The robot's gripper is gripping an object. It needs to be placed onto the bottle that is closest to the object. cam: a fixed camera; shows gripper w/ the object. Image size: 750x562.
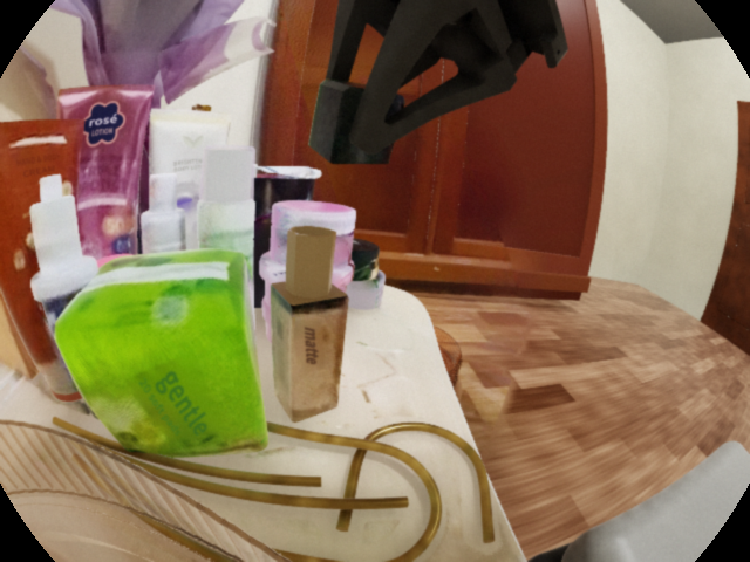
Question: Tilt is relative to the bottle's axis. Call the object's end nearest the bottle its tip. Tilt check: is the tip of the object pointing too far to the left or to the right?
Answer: left
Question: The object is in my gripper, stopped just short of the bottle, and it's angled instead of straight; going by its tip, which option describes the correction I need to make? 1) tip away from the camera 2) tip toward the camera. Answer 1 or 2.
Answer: 2
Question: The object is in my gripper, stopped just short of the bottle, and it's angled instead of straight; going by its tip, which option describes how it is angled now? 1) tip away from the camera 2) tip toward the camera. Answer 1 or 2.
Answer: 1
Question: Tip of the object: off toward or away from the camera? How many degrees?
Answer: Away, 21°
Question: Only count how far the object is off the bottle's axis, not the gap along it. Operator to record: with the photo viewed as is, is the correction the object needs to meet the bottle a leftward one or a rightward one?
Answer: Leftward
